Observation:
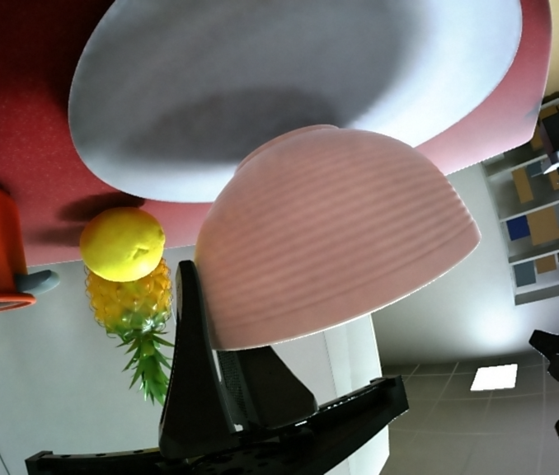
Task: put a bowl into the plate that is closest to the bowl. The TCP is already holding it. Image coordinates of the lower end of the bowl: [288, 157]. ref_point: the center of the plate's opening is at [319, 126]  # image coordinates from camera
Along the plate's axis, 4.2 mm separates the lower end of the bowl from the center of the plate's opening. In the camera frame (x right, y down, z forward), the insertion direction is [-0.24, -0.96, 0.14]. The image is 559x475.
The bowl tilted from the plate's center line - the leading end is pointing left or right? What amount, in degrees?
Left, 8 deg
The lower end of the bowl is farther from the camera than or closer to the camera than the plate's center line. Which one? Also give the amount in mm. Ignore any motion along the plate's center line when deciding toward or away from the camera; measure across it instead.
Farther, 17 mm
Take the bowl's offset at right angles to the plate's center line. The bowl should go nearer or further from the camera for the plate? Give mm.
Nearer, 17 mm.
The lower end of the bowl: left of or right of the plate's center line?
Left
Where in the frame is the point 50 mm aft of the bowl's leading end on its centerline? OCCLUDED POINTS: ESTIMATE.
[327, 242]
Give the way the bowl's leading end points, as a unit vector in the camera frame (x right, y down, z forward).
[-0.36, -0.92, 0.17]
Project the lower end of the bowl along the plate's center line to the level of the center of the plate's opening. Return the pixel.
[286, 150]
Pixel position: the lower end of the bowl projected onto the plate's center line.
[322, 134]
